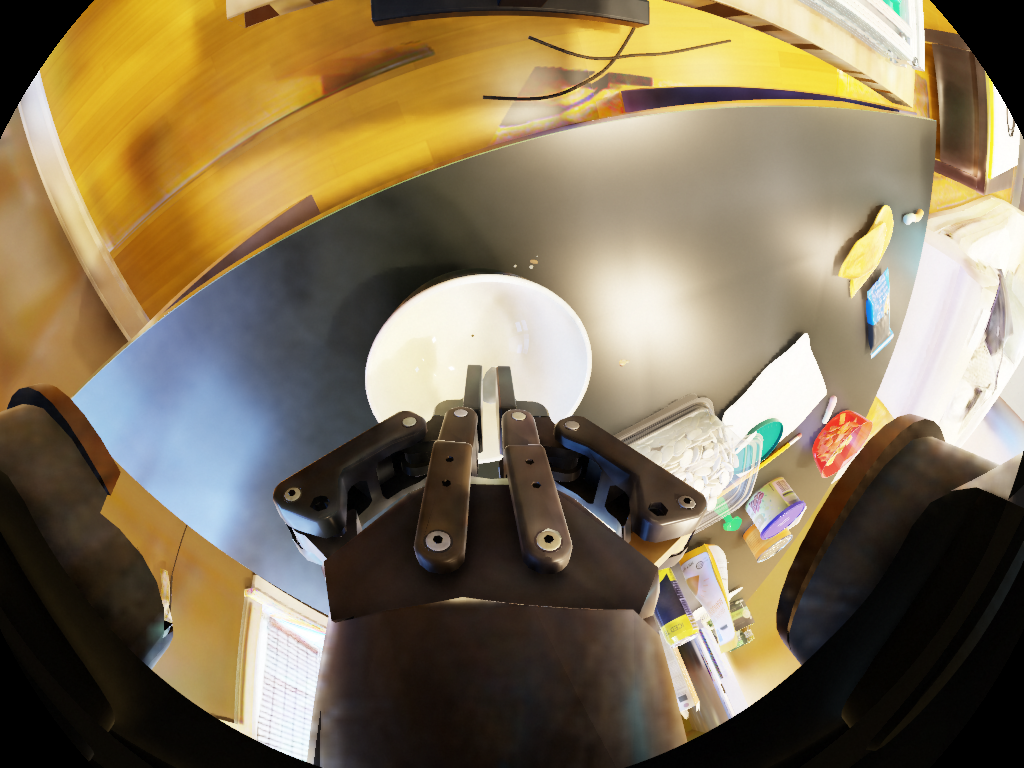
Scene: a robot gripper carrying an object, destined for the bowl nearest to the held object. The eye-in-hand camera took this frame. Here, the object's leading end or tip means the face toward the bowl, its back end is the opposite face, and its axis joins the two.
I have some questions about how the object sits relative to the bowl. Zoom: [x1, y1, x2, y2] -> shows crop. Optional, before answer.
[290, 150, 730, 590]
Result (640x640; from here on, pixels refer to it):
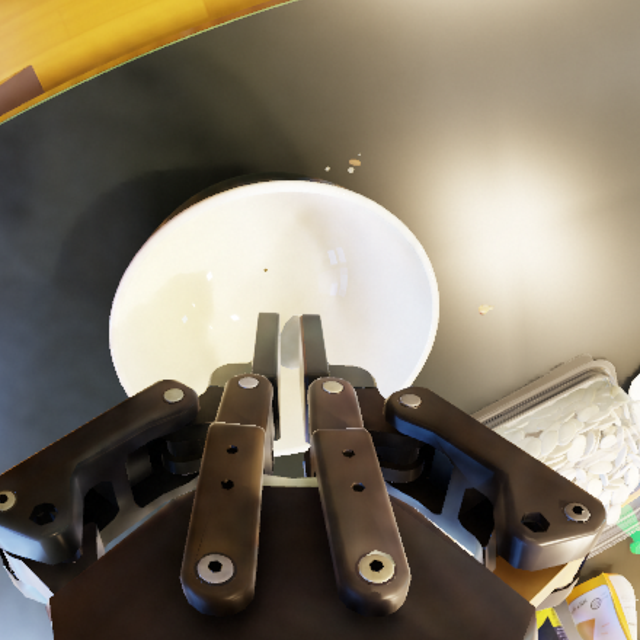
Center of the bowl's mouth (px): (280, 343)
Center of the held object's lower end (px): (294, 340)
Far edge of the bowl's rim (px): (309, 446)
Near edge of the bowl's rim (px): (240, 198)
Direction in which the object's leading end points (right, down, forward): [-0.13, -0.54, 0.83]
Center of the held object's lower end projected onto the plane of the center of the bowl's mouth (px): (290, 325)
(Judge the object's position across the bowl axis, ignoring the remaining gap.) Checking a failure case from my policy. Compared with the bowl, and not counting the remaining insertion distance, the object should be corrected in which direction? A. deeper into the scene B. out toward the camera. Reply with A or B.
A
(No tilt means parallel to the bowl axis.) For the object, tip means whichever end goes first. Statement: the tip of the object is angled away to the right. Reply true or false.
true
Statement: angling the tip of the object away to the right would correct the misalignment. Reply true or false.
false
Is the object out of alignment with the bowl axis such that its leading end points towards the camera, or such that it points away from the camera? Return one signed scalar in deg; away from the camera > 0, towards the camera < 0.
5
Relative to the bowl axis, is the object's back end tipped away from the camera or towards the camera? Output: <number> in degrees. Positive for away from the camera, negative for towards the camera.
-5
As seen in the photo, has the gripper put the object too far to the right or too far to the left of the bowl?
It has put it too far to the right.
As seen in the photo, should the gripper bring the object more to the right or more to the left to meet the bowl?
It should bring it more to the left.
